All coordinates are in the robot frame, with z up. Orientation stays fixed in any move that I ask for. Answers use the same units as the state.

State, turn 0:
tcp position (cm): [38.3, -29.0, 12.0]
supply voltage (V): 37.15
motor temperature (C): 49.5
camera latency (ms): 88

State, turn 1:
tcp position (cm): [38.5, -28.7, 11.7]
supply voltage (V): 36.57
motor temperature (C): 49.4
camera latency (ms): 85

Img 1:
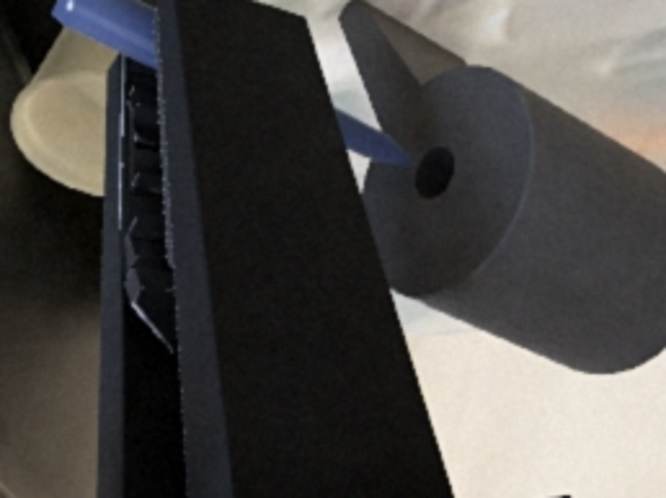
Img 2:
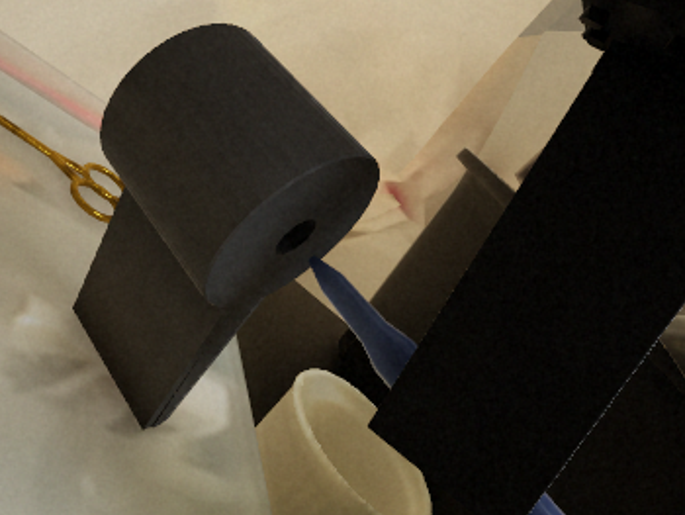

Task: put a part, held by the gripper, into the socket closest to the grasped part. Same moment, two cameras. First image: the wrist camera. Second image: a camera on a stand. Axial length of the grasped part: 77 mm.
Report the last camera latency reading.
85 ms
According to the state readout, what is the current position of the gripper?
[38.5, -28.7, 11.7]
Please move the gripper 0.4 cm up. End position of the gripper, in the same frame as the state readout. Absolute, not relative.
[38.5, -28.7, 12.1]
